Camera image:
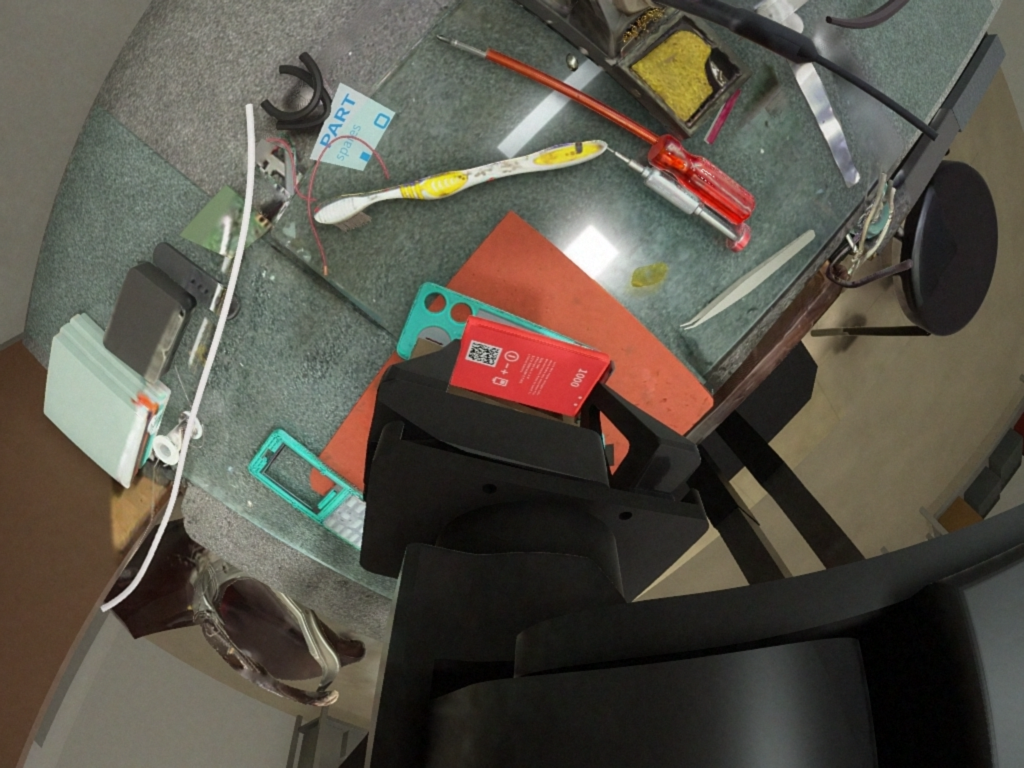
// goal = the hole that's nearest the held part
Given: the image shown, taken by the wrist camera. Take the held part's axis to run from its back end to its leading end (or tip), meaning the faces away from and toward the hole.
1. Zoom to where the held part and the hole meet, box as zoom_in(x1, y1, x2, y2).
zoom_in(390, 220, 650, 480)
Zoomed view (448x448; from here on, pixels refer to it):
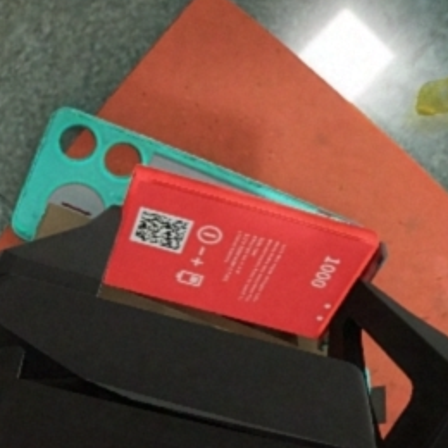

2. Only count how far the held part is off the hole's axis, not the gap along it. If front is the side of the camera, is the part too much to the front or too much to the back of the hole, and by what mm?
Too much to the front, 7 mm.

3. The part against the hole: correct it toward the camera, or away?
away

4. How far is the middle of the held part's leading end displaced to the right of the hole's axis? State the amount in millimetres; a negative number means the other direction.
8

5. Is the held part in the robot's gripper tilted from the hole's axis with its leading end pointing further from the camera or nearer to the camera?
Further

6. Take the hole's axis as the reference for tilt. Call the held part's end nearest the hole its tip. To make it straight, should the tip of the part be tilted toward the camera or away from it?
The tip should be tilted 9° toward the camera.

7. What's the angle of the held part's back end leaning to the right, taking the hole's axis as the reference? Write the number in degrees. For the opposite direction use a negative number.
-4

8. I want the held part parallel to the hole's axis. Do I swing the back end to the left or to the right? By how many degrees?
Right, 4°

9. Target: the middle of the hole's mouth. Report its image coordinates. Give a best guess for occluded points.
[194, 294]

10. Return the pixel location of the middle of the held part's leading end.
[215, 310]

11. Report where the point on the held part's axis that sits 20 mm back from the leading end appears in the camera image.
[237, 264]

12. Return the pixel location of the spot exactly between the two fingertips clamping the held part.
[231, 258]

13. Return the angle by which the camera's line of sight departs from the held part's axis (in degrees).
44°

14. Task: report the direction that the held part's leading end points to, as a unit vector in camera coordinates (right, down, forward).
[-0.30, 0.65, 0.70]

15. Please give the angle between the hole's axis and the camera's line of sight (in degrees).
53°

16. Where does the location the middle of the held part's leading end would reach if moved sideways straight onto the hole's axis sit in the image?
[200, 284]

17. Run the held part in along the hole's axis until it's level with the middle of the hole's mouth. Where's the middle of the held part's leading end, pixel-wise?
[208, 320]
